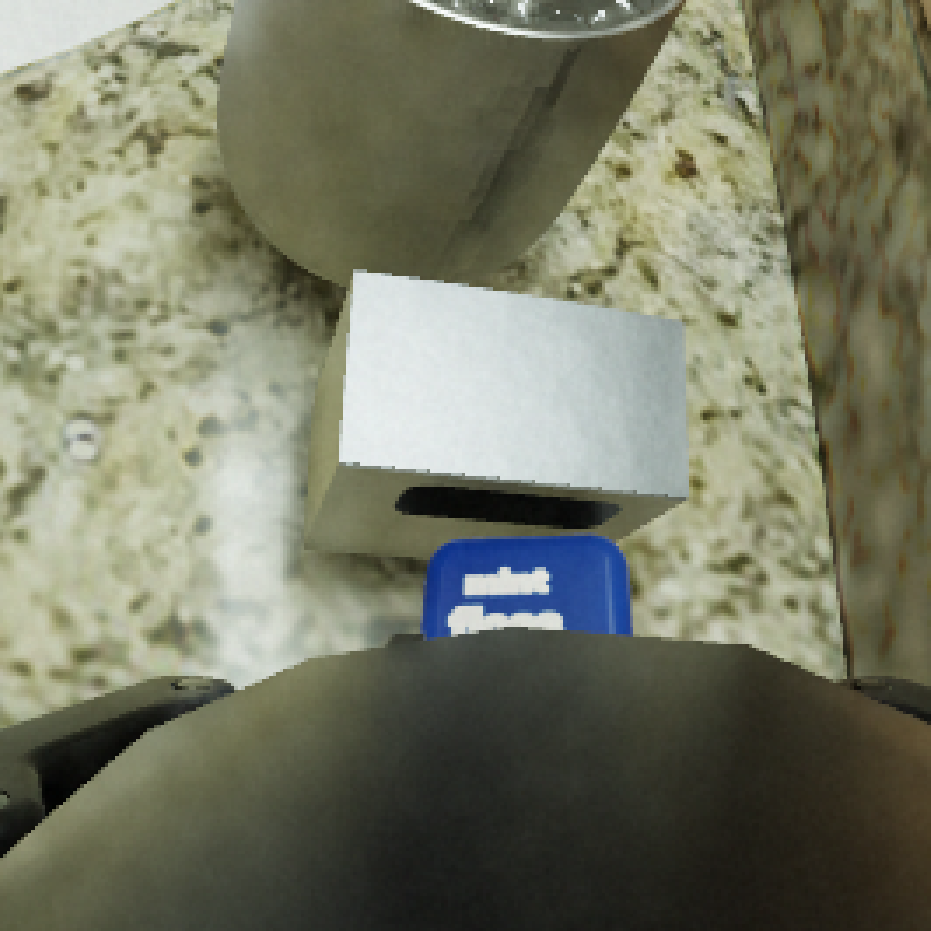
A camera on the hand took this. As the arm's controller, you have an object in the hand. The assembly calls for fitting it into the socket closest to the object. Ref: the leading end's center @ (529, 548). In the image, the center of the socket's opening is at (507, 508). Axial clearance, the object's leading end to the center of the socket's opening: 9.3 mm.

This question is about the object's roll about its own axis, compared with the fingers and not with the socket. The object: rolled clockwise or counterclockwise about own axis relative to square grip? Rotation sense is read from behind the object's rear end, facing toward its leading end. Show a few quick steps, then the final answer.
Across its leading end, its midline runs from (446, 551) to (614, 545)
Square in the fingers, that would run from (444, 546) to (613, 550)
So it's rolled about 7° counterclockwise
Answer: Counterclockwise

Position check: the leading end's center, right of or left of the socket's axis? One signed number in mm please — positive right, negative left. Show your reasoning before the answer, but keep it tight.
Leading end at (529, 548), socket at (507, 508)
Gap along the axis ≈ 9.3 mm
Pushed straight in, it lands at (530, 499)
Its miss has a component of 22.3 px right
Scale that way ≈ 5.32 px/mm
Offset = 22.3 / 5.32 = 4.2 mm
Answer: +4.2

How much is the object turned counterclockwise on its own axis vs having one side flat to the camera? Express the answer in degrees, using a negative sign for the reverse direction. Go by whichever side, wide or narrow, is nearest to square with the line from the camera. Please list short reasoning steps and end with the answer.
Across its leading end, its midline runs from (446, 551) to (614, 545)
Square to the camera, that would run from (444, 546) to (613, 549)
So it's rolled about 6° counterclockwise
Answer: +6

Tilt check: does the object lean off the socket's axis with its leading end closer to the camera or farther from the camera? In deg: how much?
14° farther

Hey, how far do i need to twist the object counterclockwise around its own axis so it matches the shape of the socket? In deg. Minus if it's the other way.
-23

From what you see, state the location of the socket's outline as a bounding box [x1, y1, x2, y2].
[394, 485, 620, 528]

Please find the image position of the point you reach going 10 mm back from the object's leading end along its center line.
(528, 598)

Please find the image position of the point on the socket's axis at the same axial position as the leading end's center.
(506, 556)

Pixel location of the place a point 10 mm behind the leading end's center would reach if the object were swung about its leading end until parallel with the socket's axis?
(528, 602)
